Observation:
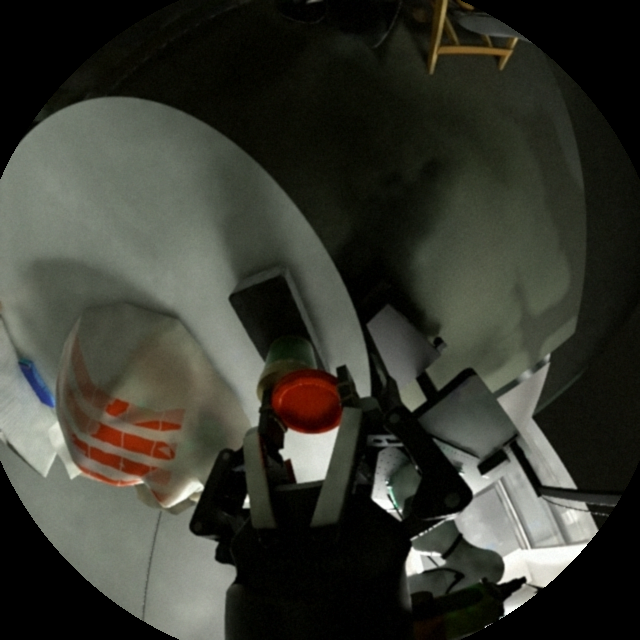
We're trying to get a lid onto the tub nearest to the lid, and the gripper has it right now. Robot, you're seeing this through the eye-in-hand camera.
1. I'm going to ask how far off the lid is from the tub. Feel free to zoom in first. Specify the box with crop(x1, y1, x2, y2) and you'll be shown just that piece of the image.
crop(210, 300, 420, 510)
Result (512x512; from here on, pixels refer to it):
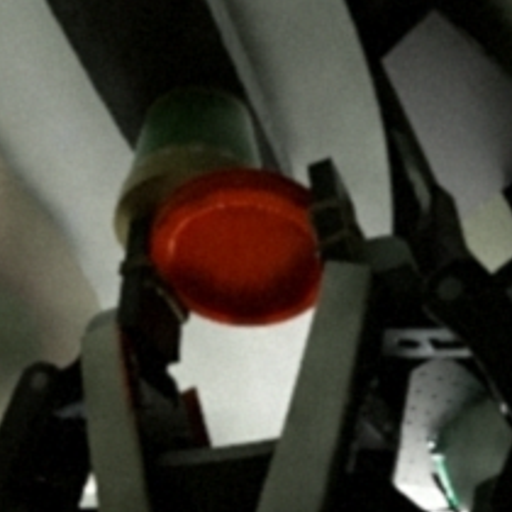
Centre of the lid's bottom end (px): [245, 247]
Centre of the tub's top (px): [194, 231]
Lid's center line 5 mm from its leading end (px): [244, 259]
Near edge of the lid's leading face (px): [248, 167]
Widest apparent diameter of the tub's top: 161 px
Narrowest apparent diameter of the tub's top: 110 px
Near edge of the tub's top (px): [190, 169]
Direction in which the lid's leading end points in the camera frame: [0.03, -0.34, 0.94]
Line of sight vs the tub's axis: 47 degrees
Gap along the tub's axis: 10 mm
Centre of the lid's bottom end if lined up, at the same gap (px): [193, 256]
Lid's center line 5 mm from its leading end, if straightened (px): [246, 261]
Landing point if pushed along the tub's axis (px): [243, 222]
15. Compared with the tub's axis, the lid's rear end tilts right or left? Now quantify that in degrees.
Left, 6 degrees
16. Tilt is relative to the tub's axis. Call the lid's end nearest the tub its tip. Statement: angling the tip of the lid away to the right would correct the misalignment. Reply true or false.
false
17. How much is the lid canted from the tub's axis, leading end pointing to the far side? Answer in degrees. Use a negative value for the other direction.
+9
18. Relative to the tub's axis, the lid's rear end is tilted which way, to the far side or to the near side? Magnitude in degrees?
Near side, 9 degrees
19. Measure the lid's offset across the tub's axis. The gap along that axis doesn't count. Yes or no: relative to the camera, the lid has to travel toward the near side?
No
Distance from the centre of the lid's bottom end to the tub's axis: 15 mm
